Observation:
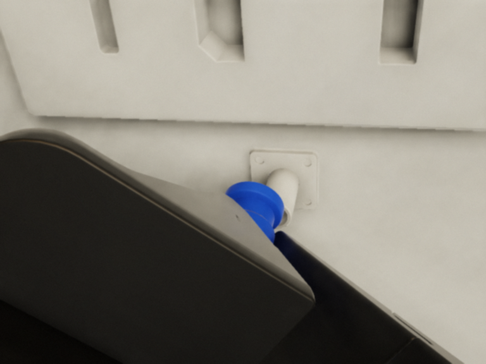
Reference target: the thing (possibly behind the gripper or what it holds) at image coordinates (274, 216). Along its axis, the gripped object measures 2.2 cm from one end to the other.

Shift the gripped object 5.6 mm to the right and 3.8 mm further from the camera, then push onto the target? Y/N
No. Swing the gripped object's tail end 8 degrees nearer to the camera, pivoting on its leading end. Then make that move, and push it straight on.

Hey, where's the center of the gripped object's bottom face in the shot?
(254, 203)

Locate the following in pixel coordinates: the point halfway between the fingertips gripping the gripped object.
(249, 229)

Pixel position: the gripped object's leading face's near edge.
(259, 181)

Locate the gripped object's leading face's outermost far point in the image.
(249, 223)

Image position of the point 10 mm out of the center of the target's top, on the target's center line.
(267, 243)

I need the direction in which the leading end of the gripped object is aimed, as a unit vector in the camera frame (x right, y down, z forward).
[0.23, -0.66, 0.71]

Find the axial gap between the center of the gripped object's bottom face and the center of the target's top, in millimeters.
2.1

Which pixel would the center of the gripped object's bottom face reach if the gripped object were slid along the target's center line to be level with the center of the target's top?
(255, 198)

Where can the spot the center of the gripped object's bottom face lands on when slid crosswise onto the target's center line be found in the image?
(273, 221)
